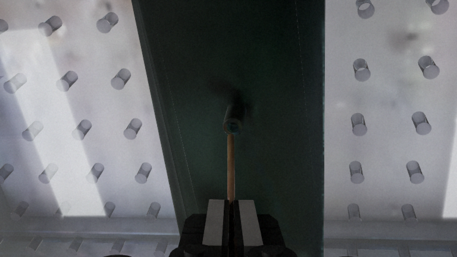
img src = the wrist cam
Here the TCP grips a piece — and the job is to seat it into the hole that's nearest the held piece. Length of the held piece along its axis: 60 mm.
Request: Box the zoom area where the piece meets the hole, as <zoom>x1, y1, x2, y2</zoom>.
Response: <zoom>170, 110, 270, 210</zoom>
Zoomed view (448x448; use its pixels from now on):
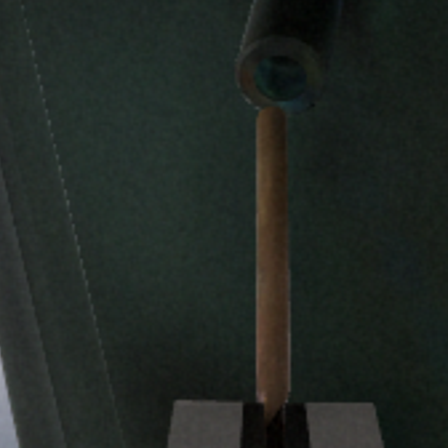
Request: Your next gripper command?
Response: Tilt the piece's back end 10 degrees left and 14 degrees to the near side, pivoting on its leading end. Then slide it straight in.
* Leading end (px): (272, 115)
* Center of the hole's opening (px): (280, 78)
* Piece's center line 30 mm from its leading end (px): (273, 418)
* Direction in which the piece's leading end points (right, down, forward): [0.00, -0.73, 0.69]
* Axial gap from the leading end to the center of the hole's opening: 6.1 mm
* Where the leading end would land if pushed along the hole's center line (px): (281, 77)
